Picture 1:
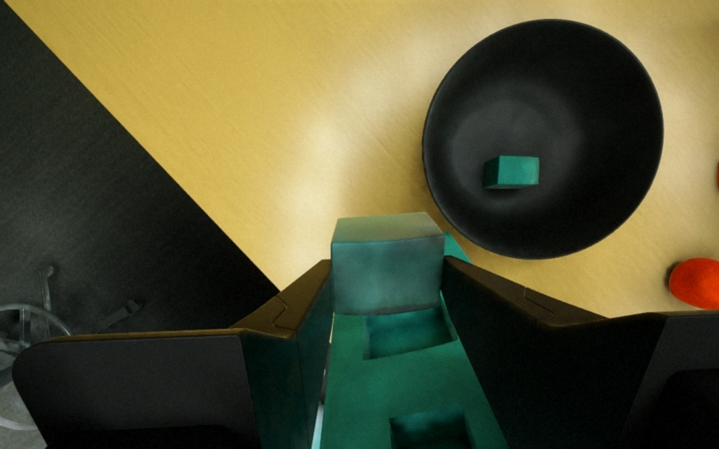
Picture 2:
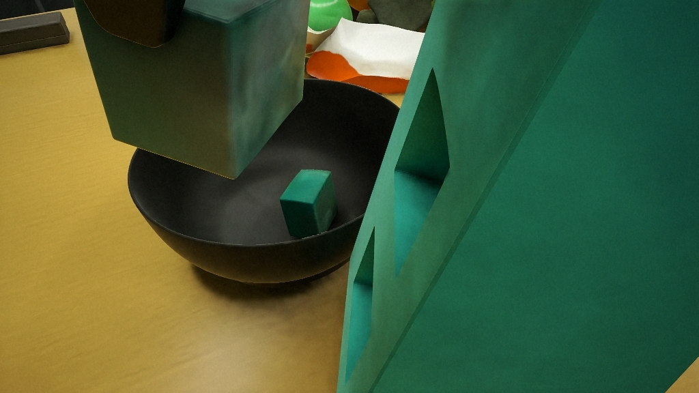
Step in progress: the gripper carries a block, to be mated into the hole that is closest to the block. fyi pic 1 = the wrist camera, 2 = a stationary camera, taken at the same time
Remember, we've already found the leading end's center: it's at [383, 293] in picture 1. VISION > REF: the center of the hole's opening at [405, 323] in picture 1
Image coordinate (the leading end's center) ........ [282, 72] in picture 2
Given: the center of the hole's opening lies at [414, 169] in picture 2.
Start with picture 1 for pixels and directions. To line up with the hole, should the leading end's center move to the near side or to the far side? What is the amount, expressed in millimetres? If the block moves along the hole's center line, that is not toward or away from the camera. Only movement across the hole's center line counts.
21 mm to the far side
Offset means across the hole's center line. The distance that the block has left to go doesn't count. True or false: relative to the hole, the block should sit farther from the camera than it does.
True
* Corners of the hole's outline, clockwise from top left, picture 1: [361, 309], [439, 293], [461, 342], [363, 361]
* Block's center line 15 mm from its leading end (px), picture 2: [215, 53]
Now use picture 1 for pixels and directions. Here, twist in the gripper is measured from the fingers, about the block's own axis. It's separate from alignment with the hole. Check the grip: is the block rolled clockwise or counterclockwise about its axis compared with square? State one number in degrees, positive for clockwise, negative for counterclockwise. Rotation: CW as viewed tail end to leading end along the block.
+1
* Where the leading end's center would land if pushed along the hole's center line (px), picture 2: [446, 110]
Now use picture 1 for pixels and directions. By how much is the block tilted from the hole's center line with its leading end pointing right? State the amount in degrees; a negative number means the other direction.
-12
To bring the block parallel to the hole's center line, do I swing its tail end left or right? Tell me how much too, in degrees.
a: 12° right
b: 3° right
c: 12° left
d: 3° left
c
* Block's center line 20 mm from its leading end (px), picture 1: [383, 248]
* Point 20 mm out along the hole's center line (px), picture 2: [338, 152]
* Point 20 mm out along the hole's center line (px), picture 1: [397, 292]
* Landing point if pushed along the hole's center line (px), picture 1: [399, 357]
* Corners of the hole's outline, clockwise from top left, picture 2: [434, 59], [451, 166], [393, 286], [394, 170]
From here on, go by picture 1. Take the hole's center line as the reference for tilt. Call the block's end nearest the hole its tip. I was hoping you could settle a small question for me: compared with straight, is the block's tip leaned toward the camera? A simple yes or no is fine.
Yes
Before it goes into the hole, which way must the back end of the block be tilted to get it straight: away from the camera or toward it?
The back end must be tilted 2° toward the camera.
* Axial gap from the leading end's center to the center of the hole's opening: 35 mm
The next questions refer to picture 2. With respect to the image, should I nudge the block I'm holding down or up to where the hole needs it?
down
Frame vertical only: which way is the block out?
Toward the top
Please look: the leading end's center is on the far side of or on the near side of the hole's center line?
Near side
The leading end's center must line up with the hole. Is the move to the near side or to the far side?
Far side
